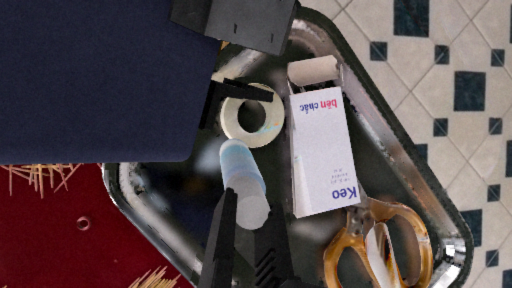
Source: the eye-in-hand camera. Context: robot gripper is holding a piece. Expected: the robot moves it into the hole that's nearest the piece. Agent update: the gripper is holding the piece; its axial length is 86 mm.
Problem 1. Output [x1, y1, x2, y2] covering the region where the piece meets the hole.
[160, 50, 350, 240]
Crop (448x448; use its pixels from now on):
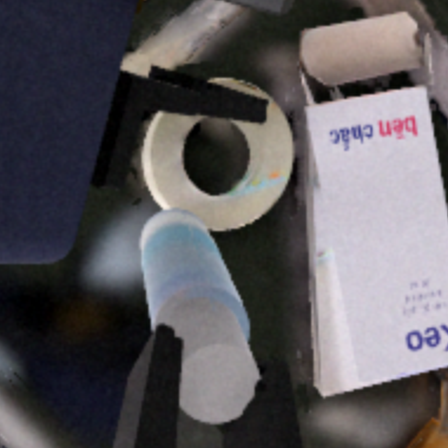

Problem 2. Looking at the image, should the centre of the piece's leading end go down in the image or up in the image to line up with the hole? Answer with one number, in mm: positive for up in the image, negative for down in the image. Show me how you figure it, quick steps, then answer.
Leading end at x=175, y=242, hole at x=223, y=154
Gap along the axis ≈ 9.6 mm
Pushed straight in, it lands at x=169, y=239
Its miss has a component of 85.0 px down in the image
Scale that way ≈ 3.15 px/mm
Offset = 85.0 / 3.15 = 27.0 mm
=> +27.0

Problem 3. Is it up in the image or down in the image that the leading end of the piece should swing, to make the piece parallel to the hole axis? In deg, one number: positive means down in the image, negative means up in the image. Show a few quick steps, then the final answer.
Leading end at x=175, y=242
50 mm back along its center line: x=194, y=308
If it were straight, that would be at x=214, y=259
The difference has a component of 49.2 px down in the image
At about 4.23 px/mm, that's 49.2 / 4.23 = 11.6 mm
Its back end leans asin(11.6 / 50) = 13° that way, so its leading end points up in the image
=> +13

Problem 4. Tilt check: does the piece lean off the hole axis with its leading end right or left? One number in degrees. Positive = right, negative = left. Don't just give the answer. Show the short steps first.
Leading end at x=175, y=242
50 mm back along its center line: x=194, y=308
If it were straight, that would be at x=214, y=259
The difference has a component of 18.1 px left
At about 4.15 px/mm, that's 18.1 / 4.15 = 4.4 mm
Its back end leans asin(4.4 / 50) = 5° that way, so its leading end points right
=> +5
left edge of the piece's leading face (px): x=139, y=241
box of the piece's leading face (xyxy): [140, 208, 208, 274]
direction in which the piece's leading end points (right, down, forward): [-0.16, -0.28, 0.94]
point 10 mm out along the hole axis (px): x=231, y=153
